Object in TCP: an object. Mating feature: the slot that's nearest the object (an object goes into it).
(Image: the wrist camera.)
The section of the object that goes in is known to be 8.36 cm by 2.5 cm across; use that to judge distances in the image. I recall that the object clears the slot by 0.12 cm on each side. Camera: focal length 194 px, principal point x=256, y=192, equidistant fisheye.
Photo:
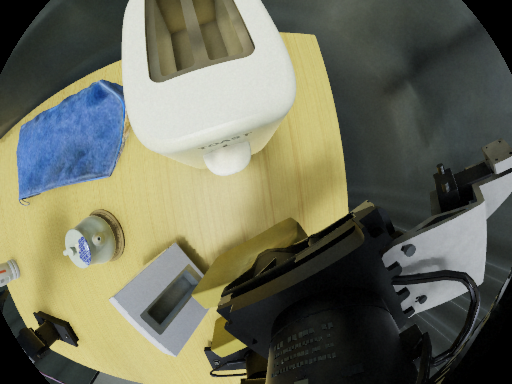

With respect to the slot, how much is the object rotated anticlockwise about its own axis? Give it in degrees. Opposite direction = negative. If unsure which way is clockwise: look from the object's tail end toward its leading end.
1

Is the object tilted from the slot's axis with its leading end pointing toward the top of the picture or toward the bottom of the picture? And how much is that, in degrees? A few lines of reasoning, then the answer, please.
Leading end at x=210, y=280
50 mm back along its center line: x=238, y=269
If it were straight, that would be at x=236, y=271
The difference has a component of 1.0 px toward the top of the picture
At about 0.86 px/mm, that's 1.0 / 0.86 = 1.2 mm
Its tail end leans asin(1.2 / 50) = 1° that way, so its leading end points toward the bottom of the picture
Final answer: 1° down

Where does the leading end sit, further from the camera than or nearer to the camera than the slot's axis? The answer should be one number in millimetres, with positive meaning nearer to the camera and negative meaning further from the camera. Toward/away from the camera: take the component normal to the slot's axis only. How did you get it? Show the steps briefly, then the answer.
Leading end at x=210, y=280, slot at x=175, y=297
Gap along the axis ≈ 29.3 mm
Pushed straight in, it lands at x=199, y=284
Its miss has a component of 26.8 px further from the camera
Scale that way ≈ 0.62 px/mm
Offset = 26.8 / 0.62 = 43.2 mm
Final answer: -43.2

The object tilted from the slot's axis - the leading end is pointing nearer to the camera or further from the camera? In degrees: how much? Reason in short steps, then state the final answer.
If it were straight, the object would be seen about 38° from end-on
It's seen about 42° from end-on
Its tail end leans 42 - 38 = 4° further from the camera, so its leading end points nearer to the camera
Final answer: 4° nearer
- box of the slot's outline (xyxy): [146, 269, 199, 328]
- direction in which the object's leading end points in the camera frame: [-0.76, 0.52, 0.39]
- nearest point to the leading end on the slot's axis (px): x=185, y=294
